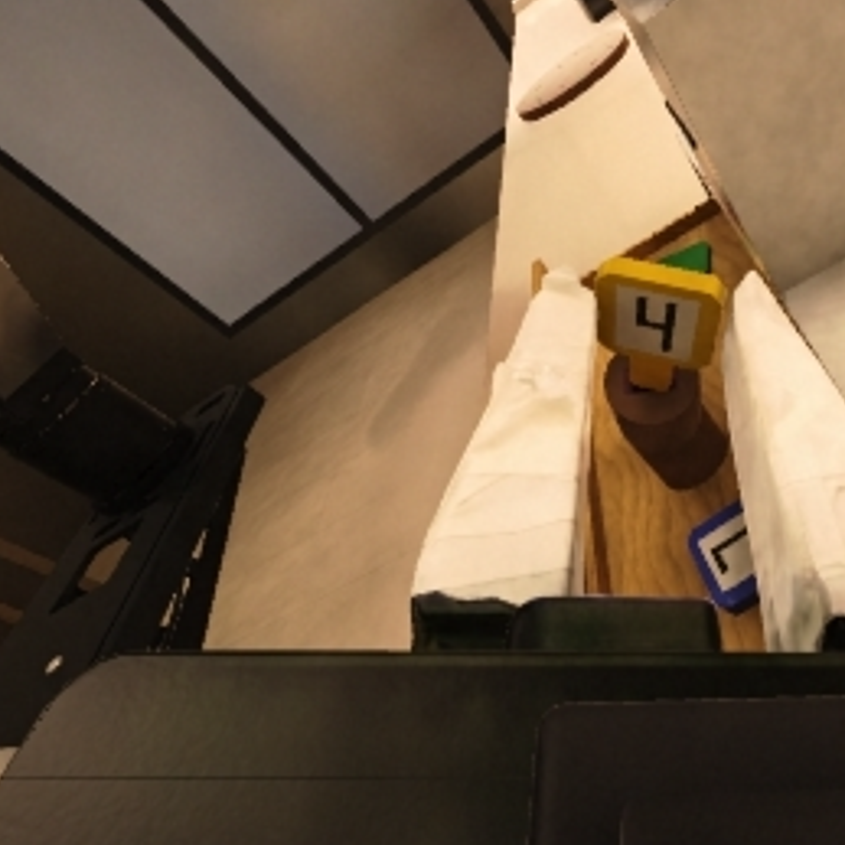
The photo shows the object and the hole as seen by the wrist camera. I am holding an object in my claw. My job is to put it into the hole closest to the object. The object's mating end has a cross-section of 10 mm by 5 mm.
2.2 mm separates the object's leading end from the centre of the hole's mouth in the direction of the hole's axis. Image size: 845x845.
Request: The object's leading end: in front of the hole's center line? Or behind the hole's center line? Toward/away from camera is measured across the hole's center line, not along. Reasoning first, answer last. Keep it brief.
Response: Leading end at [650, 383], hole at [650, 379]
Gap along the axis ≈ 2.2 mm
Pushed straight in, it lands at [651, 387]
Its miss has a component of 8.0 px toward the viewer
Scale that way ≈ 3.66 px/mm
Offset = 8.0 / 3.66 = 2.2 mm
So: in front
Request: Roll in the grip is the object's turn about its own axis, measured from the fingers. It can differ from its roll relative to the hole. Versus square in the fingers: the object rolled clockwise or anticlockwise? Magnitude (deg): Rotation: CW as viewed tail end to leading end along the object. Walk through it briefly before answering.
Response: Across its leading end, its midline runs from [632, 379] to [668, 388]
Square in the fingers, that would run from [632, 383] to [668, 383]
So it's rolled about 16° clockwise
So: 16° clockwise
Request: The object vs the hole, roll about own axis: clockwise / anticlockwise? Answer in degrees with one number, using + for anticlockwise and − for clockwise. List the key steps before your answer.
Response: Across its leading end, its midline runs from [632, 379] to [668, 388]
Matched to the hole, that would run from [632, 384] to [668, 383]
So it's rolled about 17° clockwise
So: -17
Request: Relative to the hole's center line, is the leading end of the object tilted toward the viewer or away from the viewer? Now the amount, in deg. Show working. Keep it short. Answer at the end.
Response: If it were straight, the object would be seen about 23° from end-on
It's seen about 33° from end-on
Its tail end leans 33 - 23 = 10° away from the viewer, so its leading end points toward the viewer
So: 10° toward
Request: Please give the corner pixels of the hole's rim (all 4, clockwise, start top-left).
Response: [628, 369], [672, 365], [674, 388], [629, 392]
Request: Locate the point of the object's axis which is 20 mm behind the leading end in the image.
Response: [655, 334]
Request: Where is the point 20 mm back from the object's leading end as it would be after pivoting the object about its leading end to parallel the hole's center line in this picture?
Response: [642, 349]
